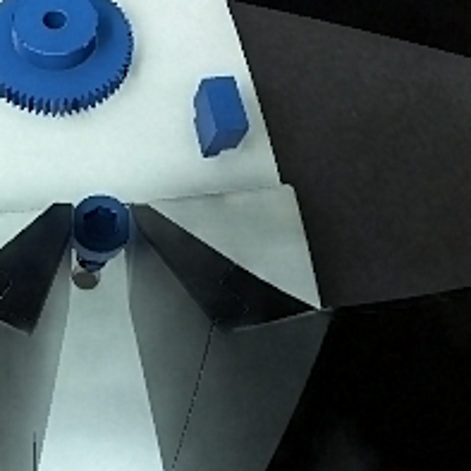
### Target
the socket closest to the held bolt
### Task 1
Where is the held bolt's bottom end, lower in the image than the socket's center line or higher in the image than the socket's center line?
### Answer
lower

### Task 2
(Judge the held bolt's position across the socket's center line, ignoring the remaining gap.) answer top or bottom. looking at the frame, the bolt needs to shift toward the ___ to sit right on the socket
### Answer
top

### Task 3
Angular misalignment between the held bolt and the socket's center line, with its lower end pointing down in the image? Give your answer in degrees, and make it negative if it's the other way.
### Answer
-0.2
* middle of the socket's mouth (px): (86,275)
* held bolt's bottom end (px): (91,256)

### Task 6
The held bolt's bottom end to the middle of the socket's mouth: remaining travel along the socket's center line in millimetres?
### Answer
Can't tell exactly when looking along the axis: roughly 27 to 45 mm. A side view would settle it.
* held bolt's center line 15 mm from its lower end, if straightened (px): (95,240)
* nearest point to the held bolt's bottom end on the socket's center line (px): (92,249)
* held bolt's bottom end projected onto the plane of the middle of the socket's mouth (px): (85,280)
